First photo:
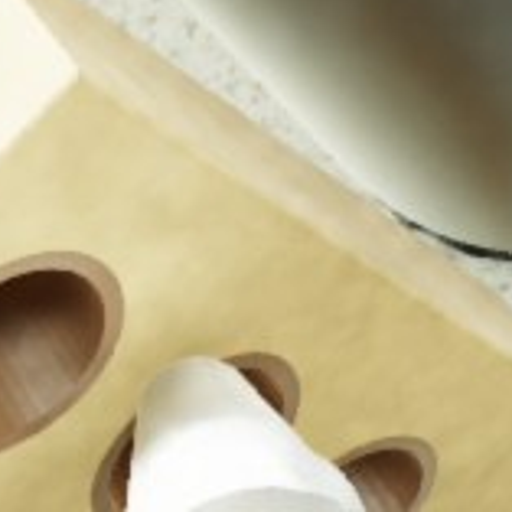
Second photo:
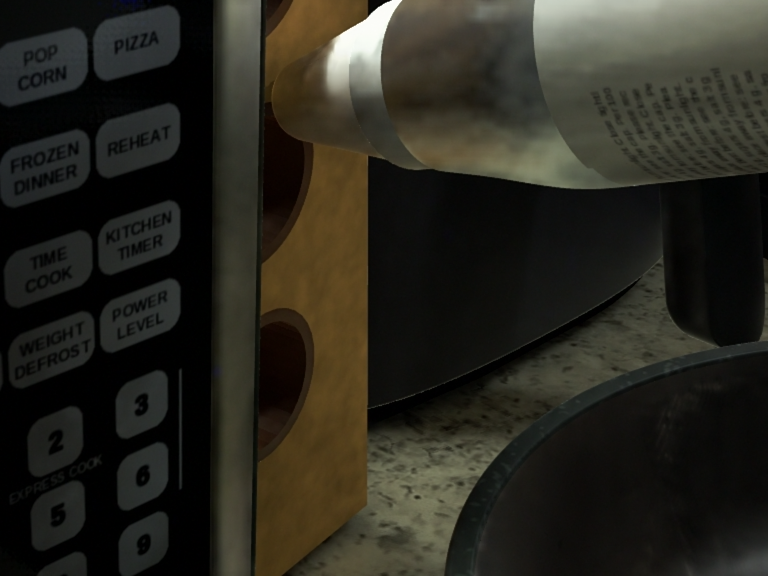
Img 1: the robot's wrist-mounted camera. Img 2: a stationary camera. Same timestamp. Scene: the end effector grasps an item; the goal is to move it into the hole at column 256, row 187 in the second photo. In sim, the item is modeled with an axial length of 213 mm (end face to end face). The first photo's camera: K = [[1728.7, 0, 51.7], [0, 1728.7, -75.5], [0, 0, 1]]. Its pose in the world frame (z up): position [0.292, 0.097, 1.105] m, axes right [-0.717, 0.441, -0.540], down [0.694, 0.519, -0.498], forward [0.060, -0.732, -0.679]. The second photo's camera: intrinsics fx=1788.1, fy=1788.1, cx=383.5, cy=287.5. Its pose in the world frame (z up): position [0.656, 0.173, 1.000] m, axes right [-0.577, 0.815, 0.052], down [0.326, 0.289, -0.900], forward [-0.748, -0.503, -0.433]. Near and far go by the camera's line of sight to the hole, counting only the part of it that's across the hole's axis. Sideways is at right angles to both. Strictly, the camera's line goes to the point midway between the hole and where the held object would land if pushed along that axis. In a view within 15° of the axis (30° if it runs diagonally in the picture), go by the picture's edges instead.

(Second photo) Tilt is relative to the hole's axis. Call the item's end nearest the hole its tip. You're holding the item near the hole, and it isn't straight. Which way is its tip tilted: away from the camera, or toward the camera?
away
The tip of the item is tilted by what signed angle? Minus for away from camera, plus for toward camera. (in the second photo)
-16°
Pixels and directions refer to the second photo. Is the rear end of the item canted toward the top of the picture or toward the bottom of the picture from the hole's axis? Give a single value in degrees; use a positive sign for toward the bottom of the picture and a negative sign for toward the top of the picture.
-17
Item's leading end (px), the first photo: [189, 394]
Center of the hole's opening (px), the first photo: [198, 446]
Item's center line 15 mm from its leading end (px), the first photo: [209, 453]
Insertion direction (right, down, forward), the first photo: [-0.44, -0.52, 0.73]
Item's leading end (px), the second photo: [295, 101]
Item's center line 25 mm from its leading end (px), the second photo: [372, 89]
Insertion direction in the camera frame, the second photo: [-0.81, -0.29, 0.50]
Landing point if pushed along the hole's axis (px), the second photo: [281, 97]
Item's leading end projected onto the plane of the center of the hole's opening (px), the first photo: [177, 377]
